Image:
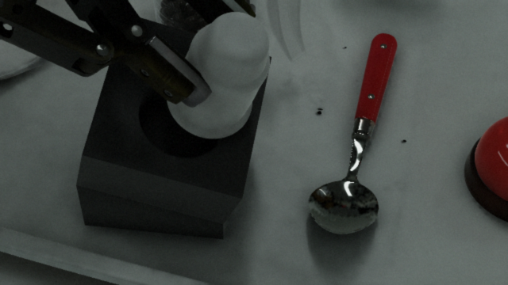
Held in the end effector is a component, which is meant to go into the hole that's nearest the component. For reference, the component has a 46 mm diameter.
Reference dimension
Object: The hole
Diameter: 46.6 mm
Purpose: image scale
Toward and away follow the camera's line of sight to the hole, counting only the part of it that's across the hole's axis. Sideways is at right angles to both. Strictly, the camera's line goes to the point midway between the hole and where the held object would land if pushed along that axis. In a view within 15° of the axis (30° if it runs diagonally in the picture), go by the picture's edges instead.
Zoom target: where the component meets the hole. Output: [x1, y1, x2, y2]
[80, 0, 340, 260]
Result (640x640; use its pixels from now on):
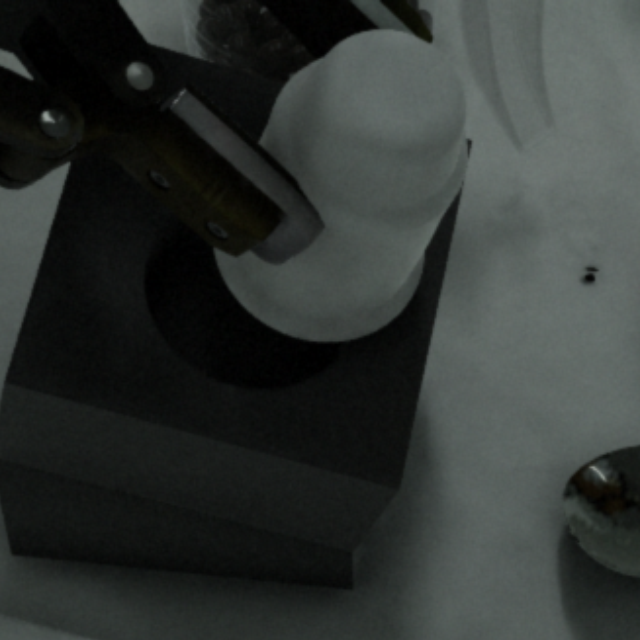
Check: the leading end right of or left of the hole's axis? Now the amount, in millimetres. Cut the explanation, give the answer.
right, 8.7 mm
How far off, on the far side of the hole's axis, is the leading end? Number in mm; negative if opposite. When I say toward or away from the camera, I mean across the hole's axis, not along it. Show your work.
Leading end at (319,242), hole at (254,286)
Gap along the axis ≈ 2.5 mm
Pushed straight in, it lands at (316,247)
Its miss has a component of 60.9 px away from the camera
Scale that way ≈ 4.16 px/mm
Offset = 60.9 / 4.16 = 14.6 mm
Answer: 14.6
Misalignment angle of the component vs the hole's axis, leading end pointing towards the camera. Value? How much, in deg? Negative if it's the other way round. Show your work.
If it were straight, the component would be seen about 28° from end-on
It's seen about 27° from end-on
Its back end leans 28 - 27 = 1° towards the camera, so its leading end points away from the camera
Answer: -1
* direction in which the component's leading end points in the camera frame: [-0.25, 0.37, 0.90]
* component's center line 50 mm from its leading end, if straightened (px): (371,134)
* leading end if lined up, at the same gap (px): (256,281)
